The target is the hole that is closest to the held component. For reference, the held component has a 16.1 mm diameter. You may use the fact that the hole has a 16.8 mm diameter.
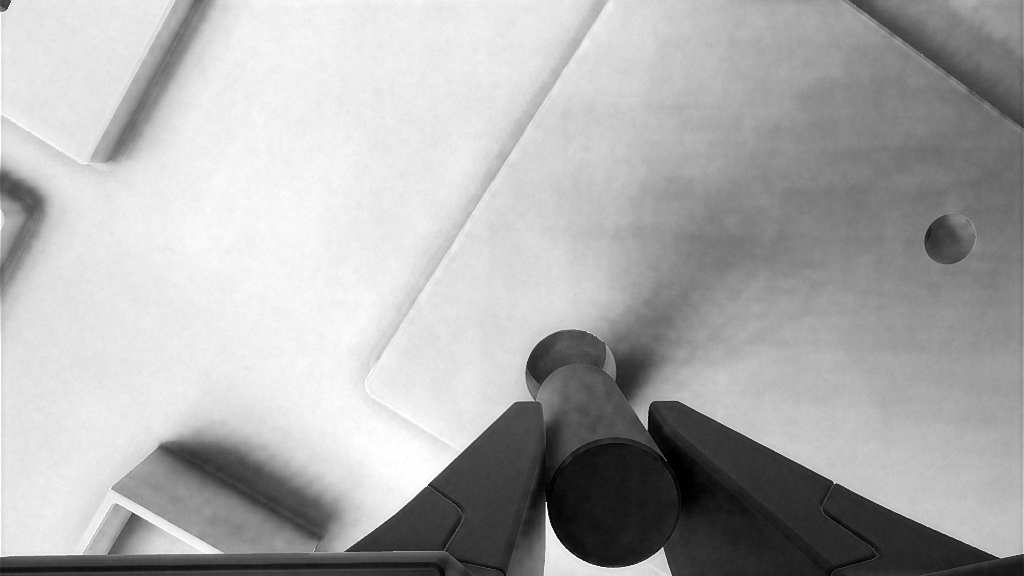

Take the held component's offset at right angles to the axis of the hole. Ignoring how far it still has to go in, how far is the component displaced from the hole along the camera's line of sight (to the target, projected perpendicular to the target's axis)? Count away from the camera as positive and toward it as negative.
+6 mm
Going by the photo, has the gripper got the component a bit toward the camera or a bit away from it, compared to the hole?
A bit away from the camera, 6 mm.
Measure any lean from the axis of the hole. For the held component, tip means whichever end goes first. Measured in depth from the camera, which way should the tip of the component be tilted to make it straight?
Toward the camera
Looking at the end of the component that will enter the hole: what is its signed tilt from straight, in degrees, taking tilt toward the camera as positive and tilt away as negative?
-6°
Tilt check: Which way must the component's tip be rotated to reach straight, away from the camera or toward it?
The tip must be rotated 6° toward the camera.
